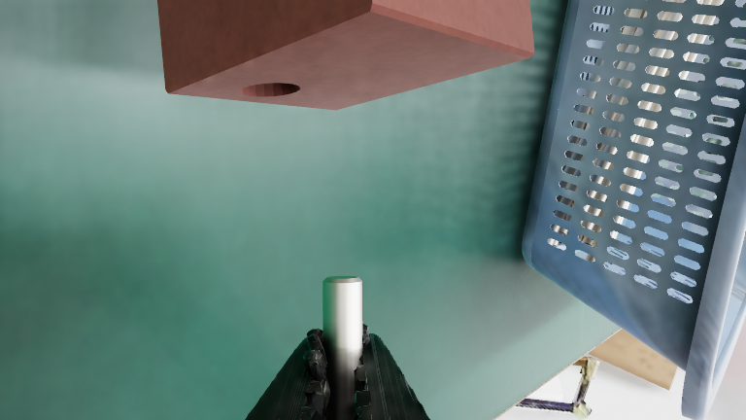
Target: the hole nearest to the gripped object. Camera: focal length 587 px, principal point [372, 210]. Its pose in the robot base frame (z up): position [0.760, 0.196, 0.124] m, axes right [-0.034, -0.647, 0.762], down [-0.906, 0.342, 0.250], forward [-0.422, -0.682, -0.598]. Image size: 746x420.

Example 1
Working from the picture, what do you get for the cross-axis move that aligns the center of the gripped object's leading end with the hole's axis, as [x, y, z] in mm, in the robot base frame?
[0.6, 7.0, -4.4]
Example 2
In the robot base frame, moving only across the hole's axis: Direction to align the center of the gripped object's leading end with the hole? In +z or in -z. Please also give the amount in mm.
4.4 mm -z
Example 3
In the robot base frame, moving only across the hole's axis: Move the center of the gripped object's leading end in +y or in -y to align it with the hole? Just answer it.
+y
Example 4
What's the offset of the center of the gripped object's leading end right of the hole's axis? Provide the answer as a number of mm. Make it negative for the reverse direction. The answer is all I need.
8.1
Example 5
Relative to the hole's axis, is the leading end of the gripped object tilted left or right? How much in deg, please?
4.9° right
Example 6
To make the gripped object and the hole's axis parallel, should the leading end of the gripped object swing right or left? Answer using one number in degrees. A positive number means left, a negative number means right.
4.9
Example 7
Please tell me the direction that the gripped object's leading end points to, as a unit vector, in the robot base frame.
[0.90, -0.35, -0.27]
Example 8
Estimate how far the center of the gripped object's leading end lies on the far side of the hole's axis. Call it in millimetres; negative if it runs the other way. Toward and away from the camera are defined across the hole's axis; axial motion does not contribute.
1.5
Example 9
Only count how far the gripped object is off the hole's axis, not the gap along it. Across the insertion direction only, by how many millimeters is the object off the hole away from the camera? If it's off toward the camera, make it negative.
+1.5 mm
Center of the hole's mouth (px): [270, 90]
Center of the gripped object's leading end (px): [342, 277]
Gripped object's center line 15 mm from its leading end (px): [343, 376]
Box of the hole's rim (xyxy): [240, 82, 300, 96]
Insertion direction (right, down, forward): [-0.09, -1.00, 0.01]
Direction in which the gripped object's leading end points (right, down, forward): [-0.01, -1.00, 0.02]
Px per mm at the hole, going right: 6.8
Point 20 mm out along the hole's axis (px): [282, 224]
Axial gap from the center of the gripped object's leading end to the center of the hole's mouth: 28.9 mm
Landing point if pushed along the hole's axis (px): [324, 88]
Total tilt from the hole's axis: 5.0°
